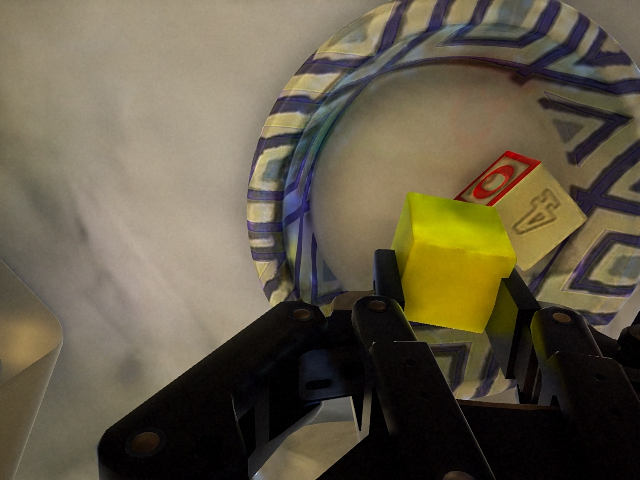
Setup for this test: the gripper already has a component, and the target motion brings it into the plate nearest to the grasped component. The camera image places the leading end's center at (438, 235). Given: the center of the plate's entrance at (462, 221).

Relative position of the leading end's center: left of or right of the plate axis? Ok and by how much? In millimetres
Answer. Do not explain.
9.8 mm left

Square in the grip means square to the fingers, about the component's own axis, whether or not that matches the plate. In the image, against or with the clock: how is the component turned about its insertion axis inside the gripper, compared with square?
with the clock

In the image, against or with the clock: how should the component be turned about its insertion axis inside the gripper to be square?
against the clock

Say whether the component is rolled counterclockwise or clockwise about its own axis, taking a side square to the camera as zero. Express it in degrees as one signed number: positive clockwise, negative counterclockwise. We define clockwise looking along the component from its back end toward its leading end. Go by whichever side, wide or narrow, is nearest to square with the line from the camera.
26

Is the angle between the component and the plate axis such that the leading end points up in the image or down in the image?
Up

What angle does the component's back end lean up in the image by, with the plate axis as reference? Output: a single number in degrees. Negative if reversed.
-16

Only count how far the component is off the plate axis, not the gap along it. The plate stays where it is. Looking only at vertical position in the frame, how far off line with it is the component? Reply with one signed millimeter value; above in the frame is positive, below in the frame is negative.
-3.3 mm

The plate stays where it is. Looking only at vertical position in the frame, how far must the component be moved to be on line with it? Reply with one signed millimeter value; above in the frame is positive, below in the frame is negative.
+3.3 mm
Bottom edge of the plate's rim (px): (448, 378)
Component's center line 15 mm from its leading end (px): (444, 261)
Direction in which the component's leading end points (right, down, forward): [0.08, -0.55, 0.83]
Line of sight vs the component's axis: 34 degrees
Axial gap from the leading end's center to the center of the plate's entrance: 5.9 mm
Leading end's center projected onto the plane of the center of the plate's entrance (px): (434, 230)
